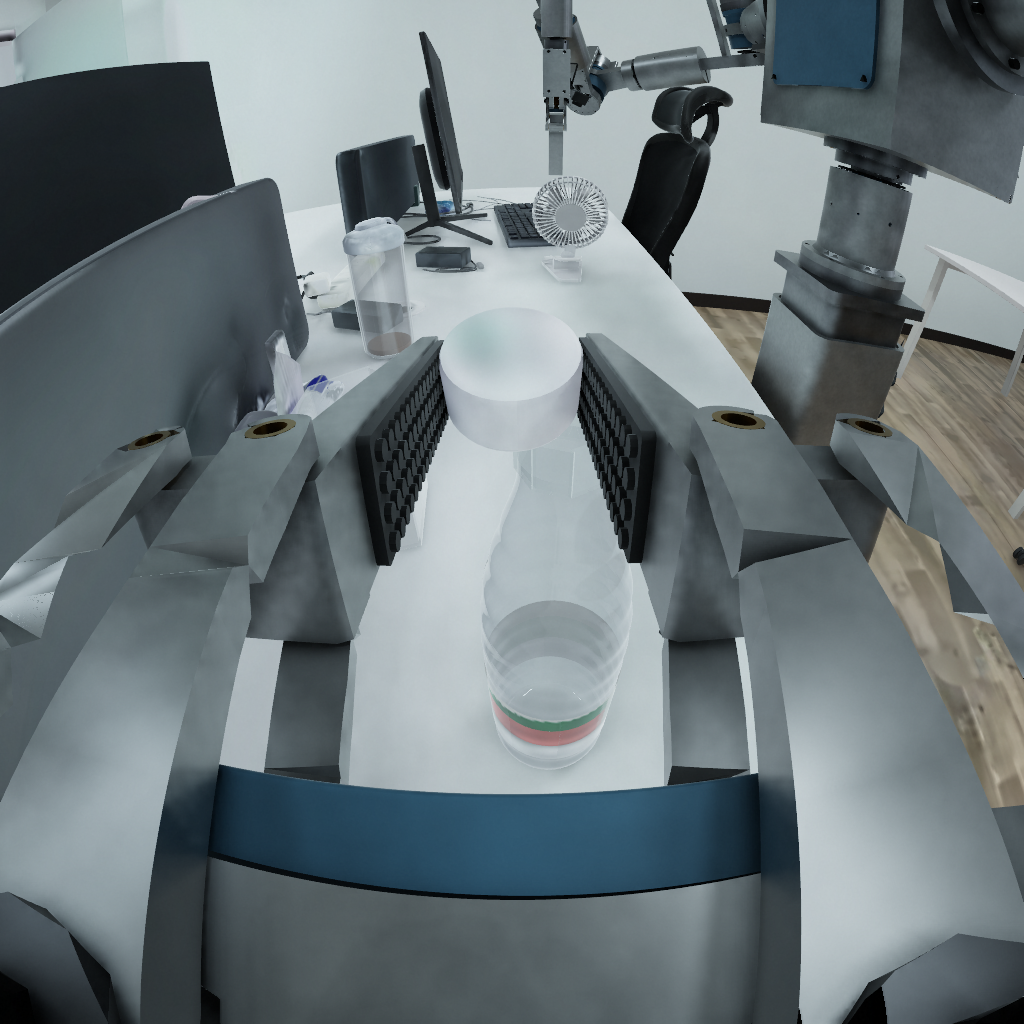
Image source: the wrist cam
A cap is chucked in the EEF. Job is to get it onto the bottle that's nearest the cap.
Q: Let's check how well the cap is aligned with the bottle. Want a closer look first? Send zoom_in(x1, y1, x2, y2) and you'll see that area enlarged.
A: zoom_in(320, 200, 720, 600)
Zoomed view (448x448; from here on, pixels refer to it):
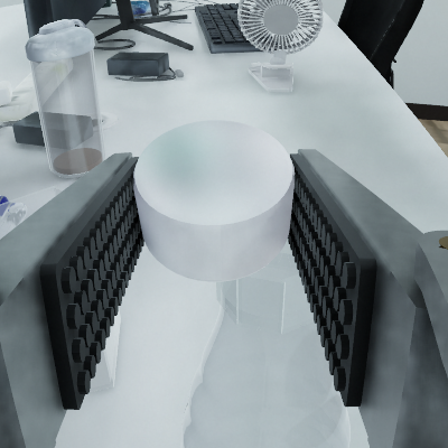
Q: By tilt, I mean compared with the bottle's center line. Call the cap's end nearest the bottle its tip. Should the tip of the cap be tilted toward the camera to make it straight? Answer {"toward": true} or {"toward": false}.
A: {"toward": true}
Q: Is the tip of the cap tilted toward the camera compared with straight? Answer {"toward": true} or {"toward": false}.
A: {"toward": false}
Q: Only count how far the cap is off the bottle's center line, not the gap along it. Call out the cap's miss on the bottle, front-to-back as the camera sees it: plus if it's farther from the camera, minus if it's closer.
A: -1 mm
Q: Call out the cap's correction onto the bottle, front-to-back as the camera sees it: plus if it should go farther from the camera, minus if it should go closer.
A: +1 mm
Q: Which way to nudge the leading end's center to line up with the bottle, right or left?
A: right
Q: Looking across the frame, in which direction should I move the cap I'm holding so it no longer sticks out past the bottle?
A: To the right.
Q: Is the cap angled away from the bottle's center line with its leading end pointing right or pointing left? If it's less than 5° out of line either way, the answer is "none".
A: none
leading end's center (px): (215, 227)
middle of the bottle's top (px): (274, 246)
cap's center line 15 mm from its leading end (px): (214, 179)
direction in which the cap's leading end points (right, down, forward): [0.03, 0.50, 0.87]
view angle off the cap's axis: 42°
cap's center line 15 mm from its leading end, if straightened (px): (214, 168)
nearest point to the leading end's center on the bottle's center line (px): (275, 225)
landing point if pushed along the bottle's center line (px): (216, 248)
